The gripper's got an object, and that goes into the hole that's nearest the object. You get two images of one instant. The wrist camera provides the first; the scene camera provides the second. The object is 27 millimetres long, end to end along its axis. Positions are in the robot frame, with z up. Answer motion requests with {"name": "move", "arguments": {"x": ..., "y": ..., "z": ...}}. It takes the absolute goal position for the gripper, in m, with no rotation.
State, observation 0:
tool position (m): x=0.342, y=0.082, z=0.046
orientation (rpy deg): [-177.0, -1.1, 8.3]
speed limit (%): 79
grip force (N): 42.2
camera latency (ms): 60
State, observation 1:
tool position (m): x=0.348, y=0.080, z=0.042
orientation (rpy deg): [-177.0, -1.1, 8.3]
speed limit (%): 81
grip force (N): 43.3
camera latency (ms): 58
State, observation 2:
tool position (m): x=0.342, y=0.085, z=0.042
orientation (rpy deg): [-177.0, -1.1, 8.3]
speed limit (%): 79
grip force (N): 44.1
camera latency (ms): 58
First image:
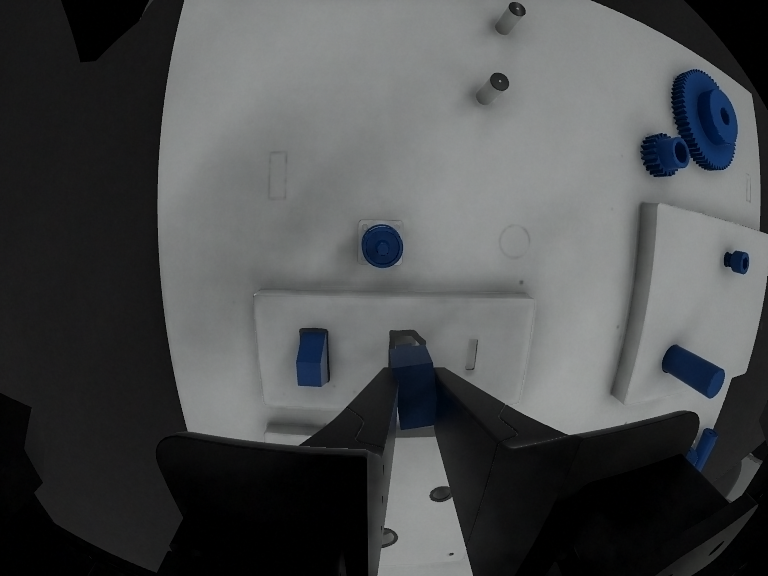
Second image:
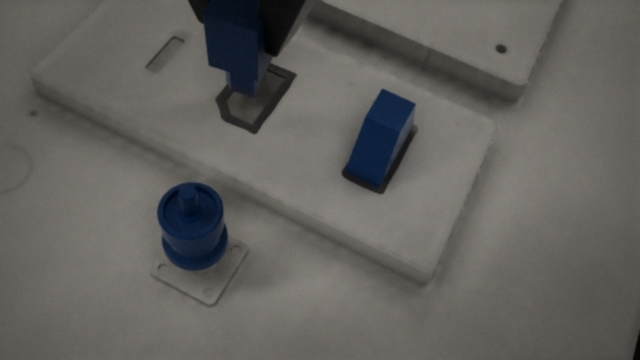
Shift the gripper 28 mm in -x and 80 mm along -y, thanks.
{"name": "move", "arguments": {"x": 0.314, "y": 0.005, "z": 0.042}}
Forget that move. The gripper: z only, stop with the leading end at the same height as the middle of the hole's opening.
{"name": "move", "arguments": {"x": 0.342, "y": 0.085, "z": 0.029}}
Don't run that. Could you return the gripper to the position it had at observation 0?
{"name": "move", "arguments": {"x": 0.342, "y": 0.082, "z": 0.046}}
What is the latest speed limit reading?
79%
